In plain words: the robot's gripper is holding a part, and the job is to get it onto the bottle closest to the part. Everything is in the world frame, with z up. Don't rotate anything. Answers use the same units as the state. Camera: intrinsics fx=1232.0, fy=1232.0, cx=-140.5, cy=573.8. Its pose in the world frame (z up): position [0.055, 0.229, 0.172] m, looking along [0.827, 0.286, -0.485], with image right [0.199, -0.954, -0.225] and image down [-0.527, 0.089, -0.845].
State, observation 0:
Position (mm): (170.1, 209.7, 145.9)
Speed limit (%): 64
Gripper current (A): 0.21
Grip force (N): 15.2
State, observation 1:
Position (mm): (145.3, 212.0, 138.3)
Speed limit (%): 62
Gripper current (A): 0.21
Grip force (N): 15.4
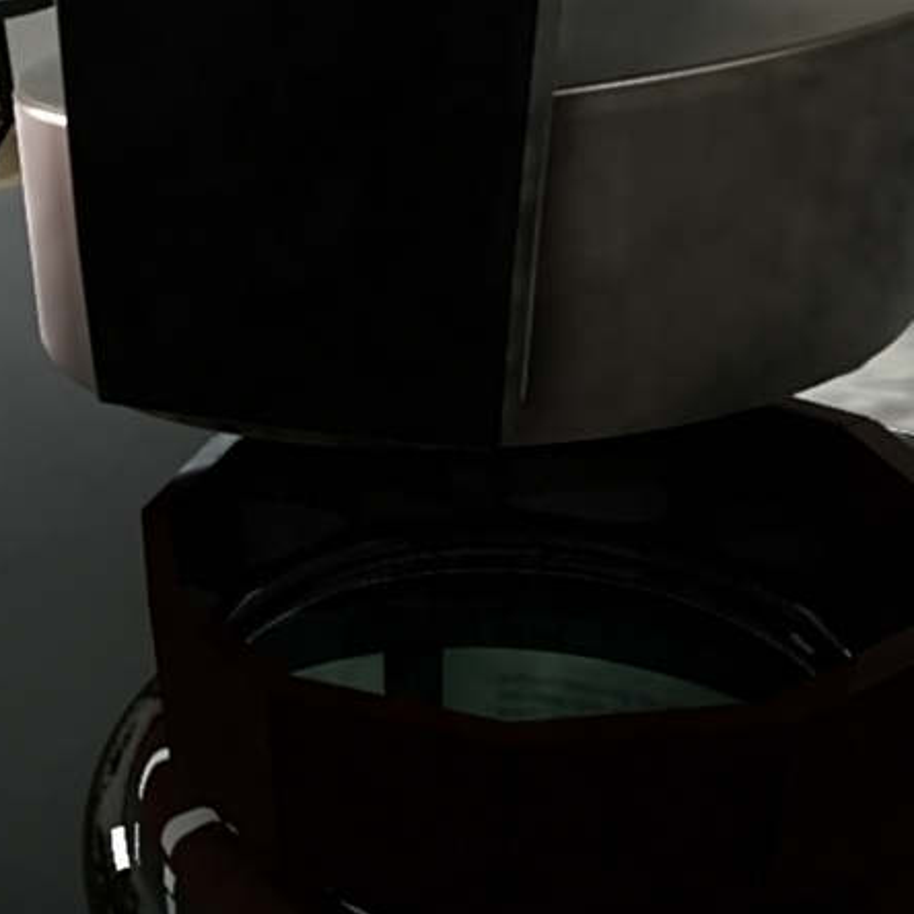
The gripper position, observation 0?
(170.1, 209.7, 145.9)

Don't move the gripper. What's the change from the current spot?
(0.0, 0.0, 0.0)

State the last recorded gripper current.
0.21 A
